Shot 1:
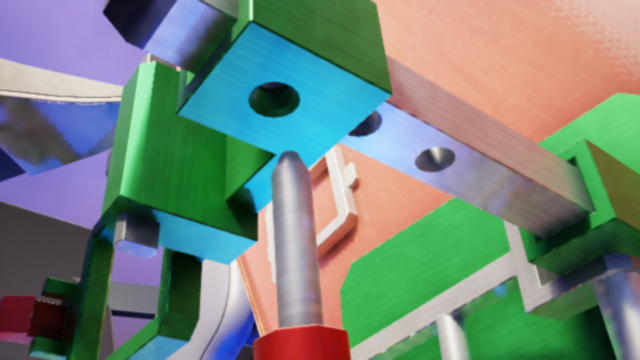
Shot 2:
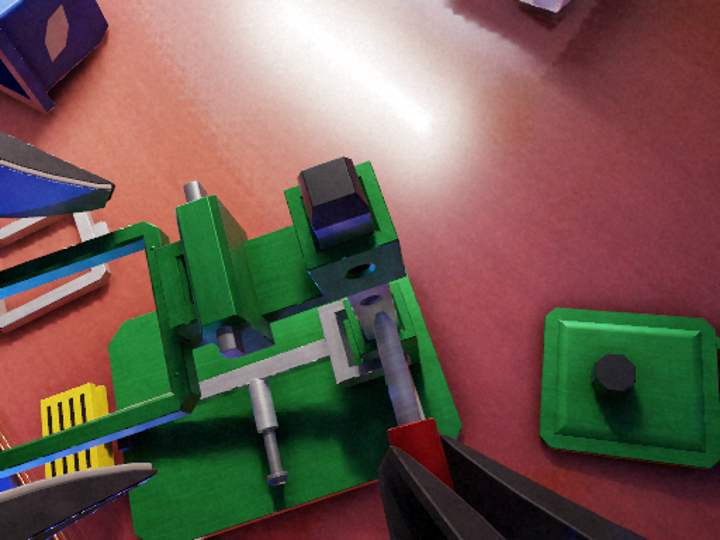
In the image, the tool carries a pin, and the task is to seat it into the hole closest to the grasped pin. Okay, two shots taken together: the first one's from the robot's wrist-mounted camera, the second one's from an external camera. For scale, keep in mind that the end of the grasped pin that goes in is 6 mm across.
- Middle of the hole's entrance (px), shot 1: (274, 99)
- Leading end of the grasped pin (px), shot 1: (289, 154)
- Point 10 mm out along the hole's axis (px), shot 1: (275, 145)
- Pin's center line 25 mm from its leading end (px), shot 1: (300, 310)
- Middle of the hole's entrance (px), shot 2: (359, 270)
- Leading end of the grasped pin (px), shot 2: (380, 312)
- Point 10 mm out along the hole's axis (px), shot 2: (370, 305)
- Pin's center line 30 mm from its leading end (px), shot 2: (411, 428)
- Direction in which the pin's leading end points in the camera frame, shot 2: [-0.24, -0.92, 0.30]
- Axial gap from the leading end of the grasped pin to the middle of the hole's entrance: 12.3 mm
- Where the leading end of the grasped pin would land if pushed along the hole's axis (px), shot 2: (366, 270)
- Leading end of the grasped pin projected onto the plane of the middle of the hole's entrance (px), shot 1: (286, 96)

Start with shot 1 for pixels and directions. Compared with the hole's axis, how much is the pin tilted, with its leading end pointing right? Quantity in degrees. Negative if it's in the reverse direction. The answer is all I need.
-1

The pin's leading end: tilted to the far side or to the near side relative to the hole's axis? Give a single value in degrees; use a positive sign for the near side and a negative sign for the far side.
+5

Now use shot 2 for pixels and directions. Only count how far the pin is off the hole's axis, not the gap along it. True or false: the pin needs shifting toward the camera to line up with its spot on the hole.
True

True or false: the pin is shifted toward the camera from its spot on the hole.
False
